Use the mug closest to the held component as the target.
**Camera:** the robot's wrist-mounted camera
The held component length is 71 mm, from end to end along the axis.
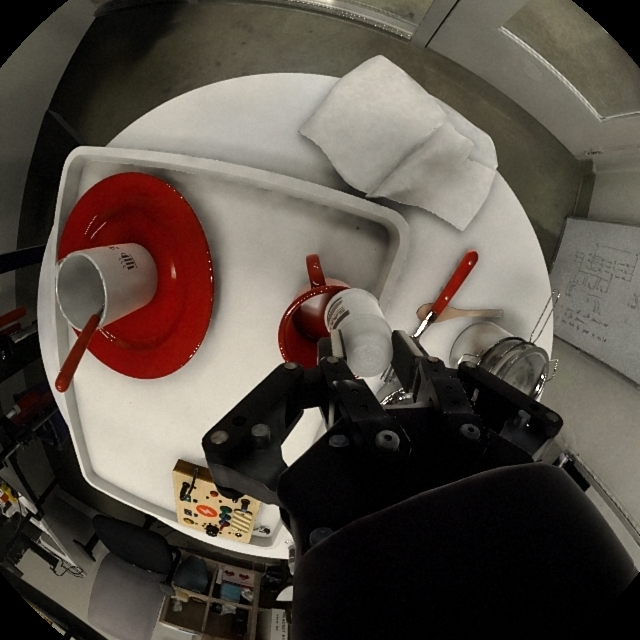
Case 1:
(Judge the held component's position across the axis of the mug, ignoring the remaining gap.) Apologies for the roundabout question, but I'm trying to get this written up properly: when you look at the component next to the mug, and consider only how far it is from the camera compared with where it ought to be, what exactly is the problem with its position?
It's too close to the camera

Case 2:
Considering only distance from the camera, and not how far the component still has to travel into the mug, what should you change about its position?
Move it farther from the camera

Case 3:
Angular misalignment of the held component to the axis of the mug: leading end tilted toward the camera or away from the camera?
toward

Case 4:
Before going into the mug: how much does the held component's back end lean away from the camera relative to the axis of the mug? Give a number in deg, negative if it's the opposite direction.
3

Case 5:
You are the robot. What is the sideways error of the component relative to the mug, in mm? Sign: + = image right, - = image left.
+21.5 mm

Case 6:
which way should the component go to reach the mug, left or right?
left

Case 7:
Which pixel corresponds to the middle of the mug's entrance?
(332, 339)

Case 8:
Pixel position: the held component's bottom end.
(353, 316)

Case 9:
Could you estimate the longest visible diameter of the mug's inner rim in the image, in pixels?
95 px

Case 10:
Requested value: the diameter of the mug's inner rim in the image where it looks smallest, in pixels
88 px

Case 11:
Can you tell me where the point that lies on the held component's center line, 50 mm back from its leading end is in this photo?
(364, 343)

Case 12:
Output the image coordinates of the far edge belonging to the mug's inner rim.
(344, 379)

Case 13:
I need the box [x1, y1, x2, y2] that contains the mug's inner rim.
[284, 292, 379, 381]

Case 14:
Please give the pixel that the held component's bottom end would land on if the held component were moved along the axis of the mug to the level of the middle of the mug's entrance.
(351, 313)

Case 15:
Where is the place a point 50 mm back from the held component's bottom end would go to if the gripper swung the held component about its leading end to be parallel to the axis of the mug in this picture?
(363, 339)
